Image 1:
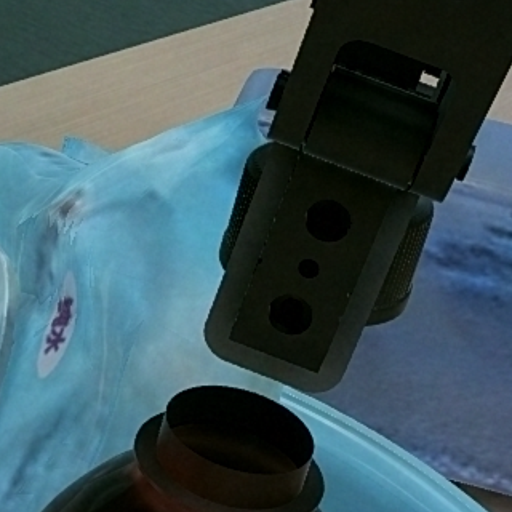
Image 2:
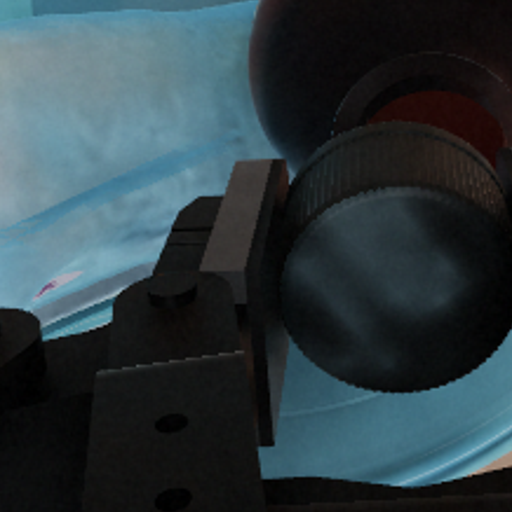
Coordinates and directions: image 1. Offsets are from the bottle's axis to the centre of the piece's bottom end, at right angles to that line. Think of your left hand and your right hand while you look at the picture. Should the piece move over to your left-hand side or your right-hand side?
It should move over to the left-hand side.
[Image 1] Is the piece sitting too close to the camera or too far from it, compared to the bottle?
Too far
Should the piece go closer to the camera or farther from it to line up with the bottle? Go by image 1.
Closer
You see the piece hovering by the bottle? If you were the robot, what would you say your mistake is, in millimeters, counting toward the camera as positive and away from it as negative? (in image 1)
-6.5 mm
